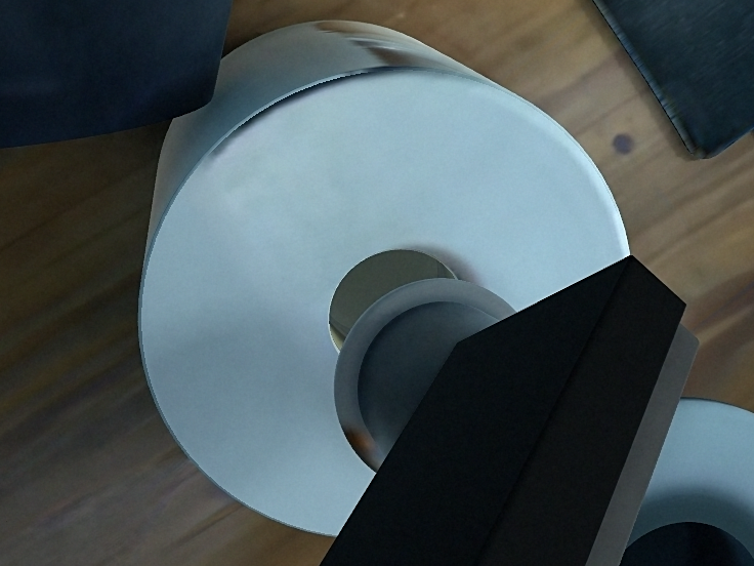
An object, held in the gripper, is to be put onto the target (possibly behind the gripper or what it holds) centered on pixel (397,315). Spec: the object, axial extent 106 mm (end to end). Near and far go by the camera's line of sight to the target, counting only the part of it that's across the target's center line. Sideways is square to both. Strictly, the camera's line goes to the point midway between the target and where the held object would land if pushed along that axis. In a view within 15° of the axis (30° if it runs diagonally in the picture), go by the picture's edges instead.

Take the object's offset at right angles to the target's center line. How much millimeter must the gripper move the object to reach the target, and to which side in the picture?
2 mm to the left

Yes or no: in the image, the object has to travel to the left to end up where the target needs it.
Yes

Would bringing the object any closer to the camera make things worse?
No

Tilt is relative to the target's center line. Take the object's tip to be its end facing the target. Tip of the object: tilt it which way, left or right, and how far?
6.1° to the right

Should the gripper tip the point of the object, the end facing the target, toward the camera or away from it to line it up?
Toward the camera

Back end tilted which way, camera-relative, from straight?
Toward the camera.
